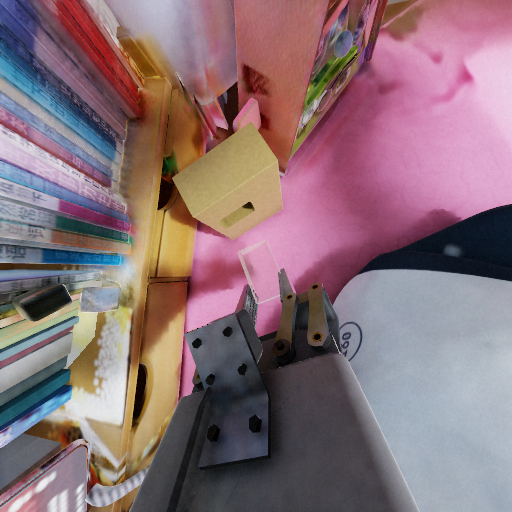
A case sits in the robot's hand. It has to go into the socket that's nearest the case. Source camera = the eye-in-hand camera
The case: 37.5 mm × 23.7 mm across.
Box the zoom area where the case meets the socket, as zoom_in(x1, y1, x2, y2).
zoom_in(160, 170, 310, 320)
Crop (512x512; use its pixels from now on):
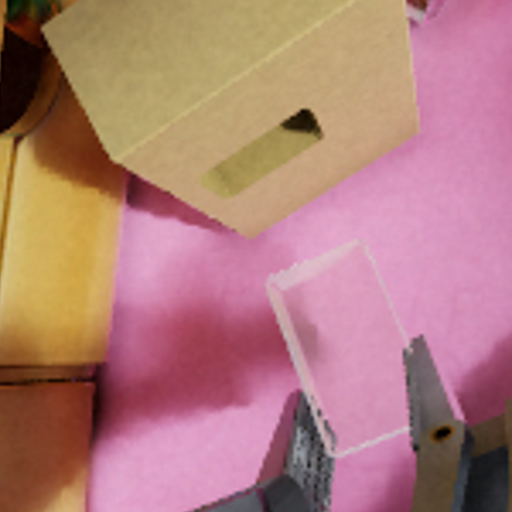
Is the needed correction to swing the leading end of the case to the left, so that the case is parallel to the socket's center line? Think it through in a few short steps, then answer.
Leading end at (317, 263)
50 mm back along its center line: (371, 399)
If it were straight, that would be at (391, 390)
The difference has a component of 21.6 px to the left
At about 3.04 px/mm, that's 21.6 / 3.04 = 7.1 mm
Its back end leans asin(7.1 / 50) = 8° that way, so its leading end points to the right
Final answer: Yes
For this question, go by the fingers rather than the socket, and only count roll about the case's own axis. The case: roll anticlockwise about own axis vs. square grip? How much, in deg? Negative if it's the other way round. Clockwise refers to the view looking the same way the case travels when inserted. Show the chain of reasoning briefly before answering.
Across its leading end, its midline runs from (269, 284) to (366, 242)
Square in the fingers, that would run from (272, 286) to (364, 240)
So it's rolled about 8° clockwise
Final answer: -8
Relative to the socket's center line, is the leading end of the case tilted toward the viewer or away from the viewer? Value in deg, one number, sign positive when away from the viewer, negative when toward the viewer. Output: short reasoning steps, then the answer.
If it were straight, the case would be seen about 77° from end-on
It's seen about 71° from end-on
Its back end leans 77 - 71 = 6° toward the viewer, so its leading end points away from the viewer
Final answer: 6
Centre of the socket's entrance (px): (264, 157)
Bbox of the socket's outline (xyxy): [193, 104, 326, 201]
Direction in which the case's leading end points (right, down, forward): [-0.36, -0.89, 0.27]
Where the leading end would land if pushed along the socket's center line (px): (270, 183)
